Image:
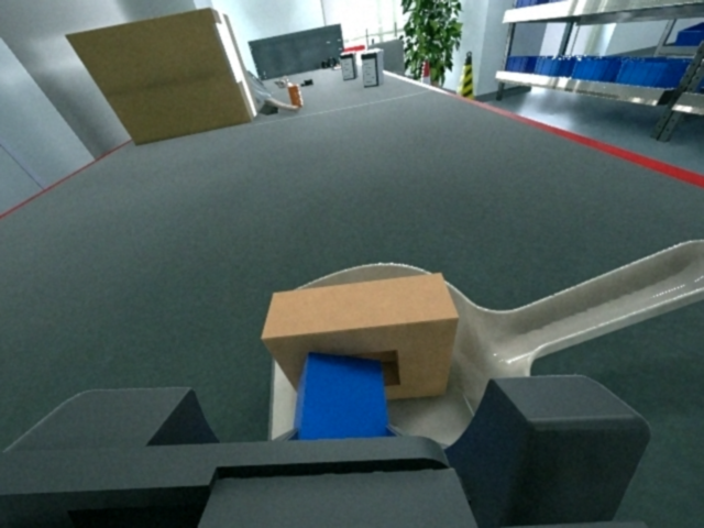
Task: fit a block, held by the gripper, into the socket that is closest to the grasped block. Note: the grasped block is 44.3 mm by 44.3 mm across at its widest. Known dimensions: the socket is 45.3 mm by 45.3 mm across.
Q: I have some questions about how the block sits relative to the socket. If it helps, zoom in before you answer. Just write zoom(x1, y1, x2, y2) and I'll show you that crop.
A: zoom(230, 270, 440, 480)
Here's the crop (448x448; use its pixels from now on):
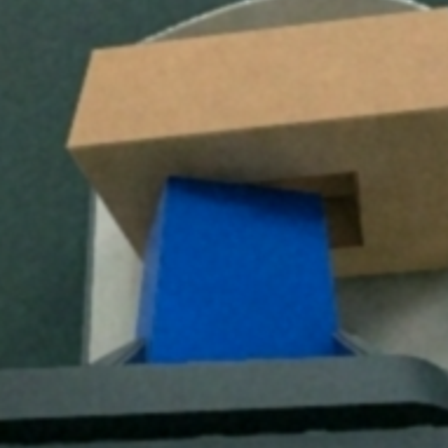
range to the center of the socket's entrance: 18.7 cm
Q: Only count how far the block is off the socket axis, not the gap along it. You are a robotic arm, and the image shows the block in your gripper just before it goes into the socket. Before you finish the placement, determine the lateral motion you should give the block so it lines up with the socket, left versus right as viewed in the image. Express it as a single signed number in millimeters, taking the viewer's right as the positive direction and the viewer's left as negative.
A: +17.3 mm
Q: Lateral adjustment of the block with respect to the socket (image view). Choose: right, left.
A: Right
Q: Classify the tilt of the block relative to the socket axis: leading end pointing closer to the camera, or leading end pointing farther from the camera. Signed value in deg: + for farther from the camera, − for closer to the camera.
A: 0
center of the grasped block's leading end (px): [229, 222]
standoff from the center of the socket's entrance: 0.8 mm
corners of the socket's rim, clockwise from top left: [196, 187], [358, 171], [363, 245], [226, 258]
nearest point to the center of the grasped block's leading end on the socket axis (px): [286, 221]
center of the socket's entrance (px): [286, 218]
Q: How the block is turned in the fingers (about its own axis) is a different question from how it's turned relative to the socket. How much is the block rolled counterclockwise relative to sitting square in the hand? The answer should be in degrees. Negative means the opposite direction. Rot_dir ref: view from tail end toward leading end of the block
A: -14
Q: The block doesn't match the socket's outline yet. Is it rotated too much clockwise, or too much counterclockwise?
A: It's rotated too much clockwise.
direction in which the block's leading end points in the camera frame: [-0.03, -0.65, 0.76]
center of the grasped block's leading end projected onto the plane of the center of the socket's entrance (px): [229, 220]
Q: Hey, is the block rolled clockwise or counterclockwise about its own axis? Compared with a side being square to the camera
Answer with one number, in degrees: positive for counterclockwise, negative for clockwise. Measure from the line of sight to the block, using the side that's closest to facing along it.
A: -13
